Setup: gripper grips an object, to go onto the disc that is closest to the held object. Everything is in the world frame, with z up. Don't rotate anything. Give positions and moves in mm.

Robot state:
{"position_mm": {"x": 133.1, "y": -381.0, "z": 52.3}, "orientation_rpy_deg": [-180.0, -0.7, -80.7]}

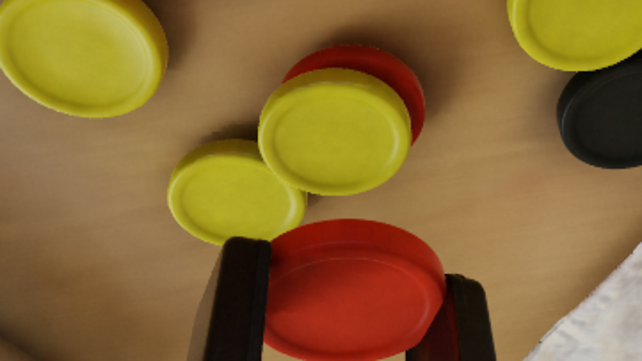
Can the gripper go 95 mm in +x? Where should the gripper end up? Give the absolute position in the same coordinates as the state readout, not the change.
{"x": 228.1, "y": -381.0, "z": 52.3}

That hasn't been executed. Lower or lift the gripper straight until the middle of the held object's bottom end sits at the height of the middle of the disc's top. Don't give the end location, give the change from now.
{"x": 0.0, "y": 0.0, "z": -38.7}
